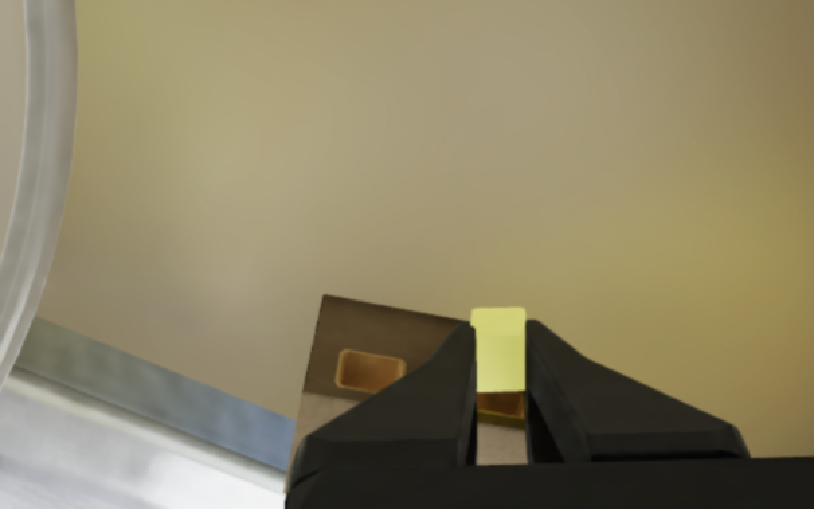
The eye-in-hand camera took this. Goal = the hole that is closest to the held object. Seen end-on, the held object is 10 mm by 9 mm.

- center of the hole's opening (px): [501, 396]
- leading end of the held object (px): [501, 379]
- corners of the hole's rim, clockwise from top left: [471, 373], [528, 384], [531, 419], [471, 408]
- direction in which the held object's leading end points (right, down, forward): [0.05, 0.87, 0.49]
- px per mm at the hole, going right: 5.1
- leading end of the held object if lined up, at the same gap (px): [509, 367]
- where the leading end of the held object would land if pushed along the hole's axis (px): [492, 408]
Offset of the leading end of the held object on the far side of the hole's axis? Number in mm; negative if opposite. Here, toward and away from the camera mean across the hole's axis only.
-5
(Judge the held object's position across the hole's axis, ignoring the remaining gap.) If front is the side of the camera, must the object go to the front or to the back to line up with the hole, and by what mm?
To the back, 5 mm.
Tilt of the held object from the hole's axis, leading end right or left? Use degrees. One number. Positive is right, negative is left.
+16
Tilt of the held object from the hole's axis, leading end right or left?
right
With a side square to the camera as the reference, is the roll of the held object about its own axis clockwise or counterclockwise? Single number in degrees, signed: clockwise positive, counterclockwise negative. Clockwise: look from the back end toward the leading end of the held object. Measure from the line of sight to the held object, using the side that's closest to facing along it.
+3
